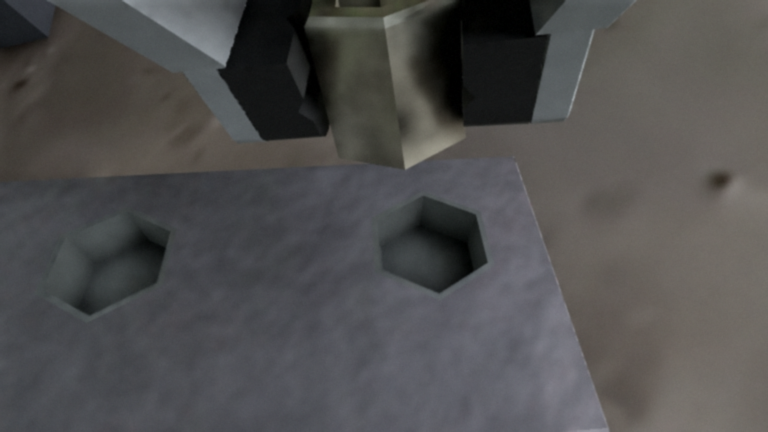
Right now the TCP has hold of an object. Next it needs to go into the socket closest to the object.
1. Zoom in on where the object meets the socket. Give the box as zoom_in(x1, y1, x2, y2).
zoom_in(240, 0, 650, 410)
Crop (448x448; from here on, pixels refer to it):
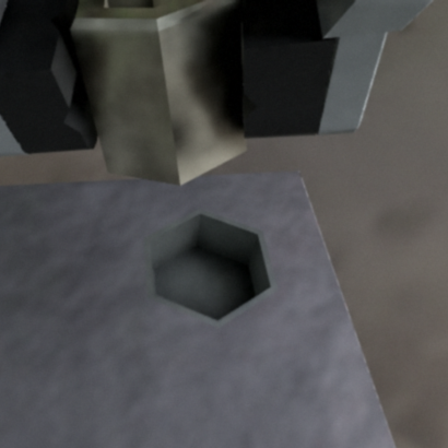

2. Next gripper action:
Swing the object's back end 10.0 degrees right and 10.0 degrees to the near side, pivoting on its leading end. Shift the object 8.7 mm right and 2.1 mm to the far side. Then guide it straight in.

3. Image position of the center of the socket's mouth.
(208, 262)

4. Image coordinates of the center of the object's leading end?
(173, 141)

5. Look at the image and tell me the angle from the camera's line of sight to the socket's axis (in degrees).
33.8

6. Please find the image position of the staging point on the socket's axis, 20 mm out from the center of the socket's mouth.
(217, 204)

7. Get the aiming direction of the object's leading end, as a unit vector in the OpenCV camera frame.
[0.15, 0.73, 0.67]

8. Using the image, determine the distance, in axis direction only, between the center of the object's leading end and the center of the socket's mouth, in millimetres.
36.5

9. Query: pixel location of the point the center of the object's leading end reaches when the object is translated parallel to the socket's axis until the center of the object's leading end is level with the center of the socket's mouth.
(168, 266)
